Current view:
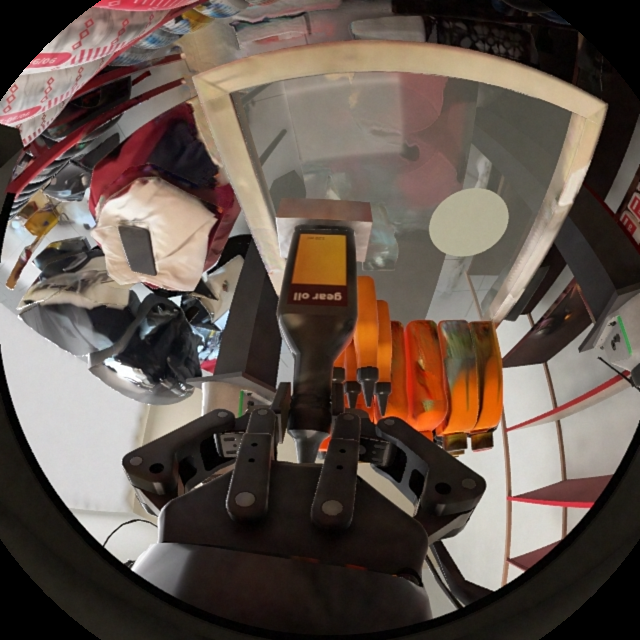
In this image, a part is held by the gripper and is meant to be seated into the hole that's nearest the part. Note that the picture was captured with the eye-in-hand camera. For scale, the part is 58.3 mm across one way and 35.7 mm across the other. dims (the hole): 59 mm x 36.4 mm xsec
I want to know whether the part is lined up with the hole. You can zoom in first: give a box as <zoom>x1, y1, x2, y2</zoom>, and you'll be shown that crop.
<zoom>150, 170, 460, 480</zoom>
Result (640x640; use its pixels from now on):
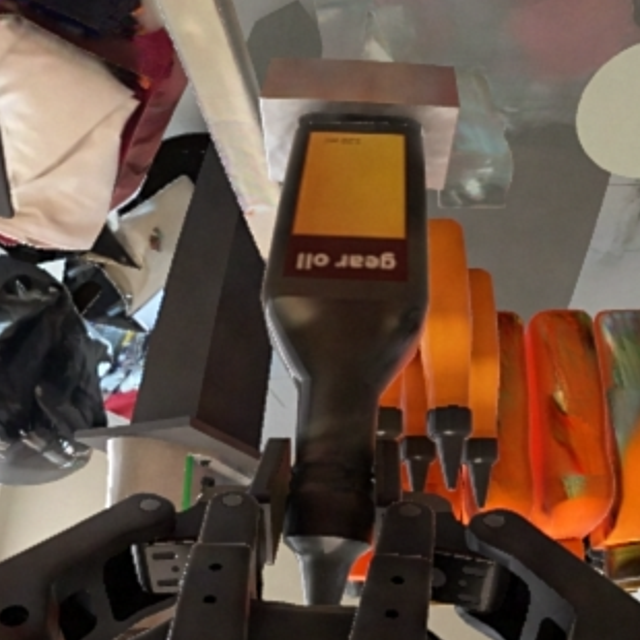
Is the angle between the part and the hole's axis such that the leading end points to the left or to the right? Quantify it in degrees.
0°
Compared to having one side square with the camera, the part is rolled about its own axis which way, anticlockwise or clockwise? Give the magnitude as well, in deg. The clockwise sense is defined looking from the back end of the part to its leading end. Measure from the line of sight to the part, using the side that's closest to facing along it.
4° anticlockwise
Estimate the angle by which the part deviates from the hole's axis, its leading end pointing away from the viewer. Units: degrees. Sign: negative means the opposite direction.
2
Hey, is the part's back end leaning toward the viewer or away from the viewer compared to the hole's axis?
Toward
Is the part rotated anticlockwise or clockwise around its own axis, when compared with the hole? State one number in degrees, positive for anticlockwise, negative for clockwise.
2
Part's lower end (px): (358,149)
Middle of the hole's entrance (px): (358,144)
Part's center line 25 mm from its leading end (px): (355,186)
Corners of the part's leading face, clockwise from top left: (295,119), (422,123), (416,178), (301,174)
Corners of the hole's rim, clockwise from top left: (292,111), (426,118), (418,176), (297,170)
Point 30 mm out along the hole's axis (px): (355,190)
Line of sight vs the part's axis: 39°
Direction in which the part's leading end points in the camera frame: [0.06, -0.82, 0.57]
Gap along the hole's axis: 0.35 cm
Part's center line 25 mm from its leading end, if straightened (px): (355,187)
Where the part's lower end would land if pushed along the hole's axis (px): (358,144)
